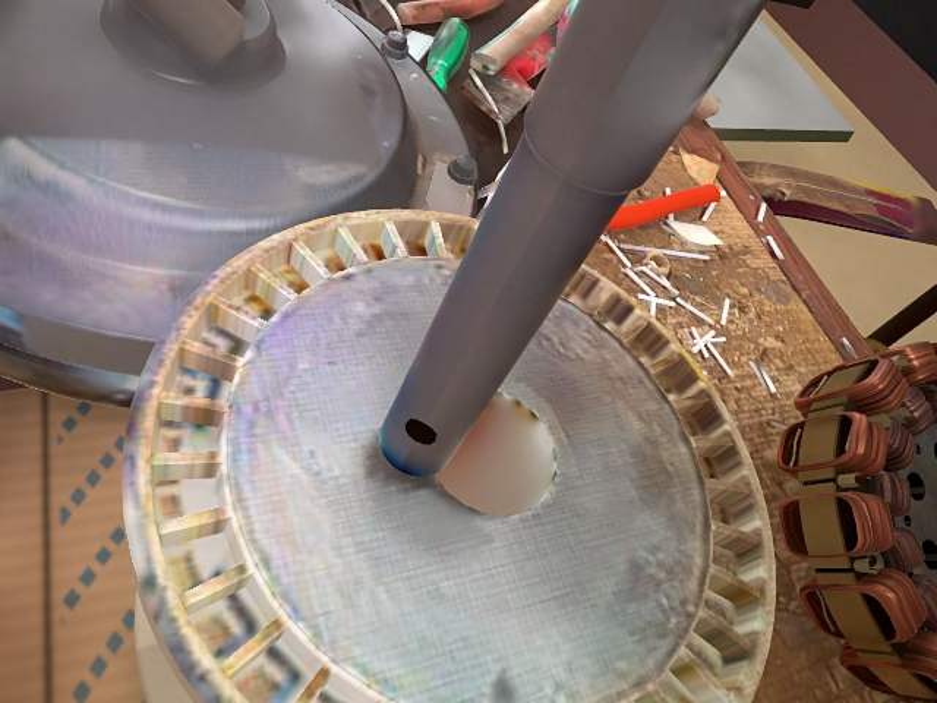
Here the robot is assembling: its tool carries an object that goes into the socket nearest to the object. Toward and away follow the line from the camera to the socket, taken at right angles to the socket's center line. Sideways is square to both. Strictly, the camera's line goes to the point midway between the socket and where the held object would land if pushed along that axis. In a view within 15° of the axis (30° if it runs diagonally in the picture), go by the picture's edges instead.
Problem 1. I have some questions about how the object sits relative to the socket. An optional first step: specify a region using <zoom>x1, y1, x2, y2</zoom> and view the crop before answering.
<zoom>100, 110, 660, 670</zoom>
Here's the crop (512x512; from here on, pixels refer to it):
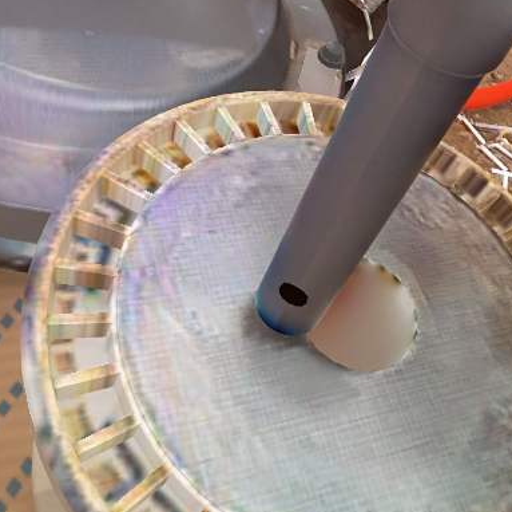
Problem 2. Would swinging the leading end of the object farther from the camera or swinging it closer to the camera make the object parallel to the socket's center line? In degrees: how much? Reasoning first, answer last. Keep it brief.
If it were straight, the object would be seen about 33° from end-on
It's seen about 33° from end-on
Its back end leans 33 - 33 = 0°
=> 0 degrees
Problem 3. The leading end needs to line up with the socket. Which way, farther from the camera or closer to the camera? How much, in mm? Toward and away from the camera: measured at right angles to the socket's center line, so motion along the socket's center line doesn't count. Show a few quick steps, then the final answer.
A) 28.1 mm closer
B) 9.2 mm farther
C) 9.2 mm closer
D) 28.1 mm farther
Leading end at (288, 304), socket at (358, 309)
Gap along the axis ≈ 0.2 mm
Pushed straight in, it lands at (288, 305)
Its miss has a component of 37.1 px closer to the camera
Scale that way ≈ 4.05 px/mm
Offset = 37.1 / 4.05 = 9.2 mm
=> B
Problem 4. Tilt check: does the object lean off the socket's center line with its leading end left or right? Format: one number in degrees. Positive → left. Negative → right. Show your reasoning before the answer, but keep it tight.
Leading end at (288, 304)
50 mm back along its center line: (385, 136)
If it were straight, that would be at (388, 139)
The difference has a component of 5.0 px left
At about 6.97 px/mm, that's 5.0 / 6.97 = 0.7 mm
Its back end leans asin(0.7 / 50) = 1° that way, so its leading end points right
=> -1
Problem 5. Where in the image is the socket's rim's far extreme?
(385, 267)
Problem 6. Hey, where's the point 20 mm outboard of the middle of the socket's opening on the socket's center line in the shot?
(397, 259)
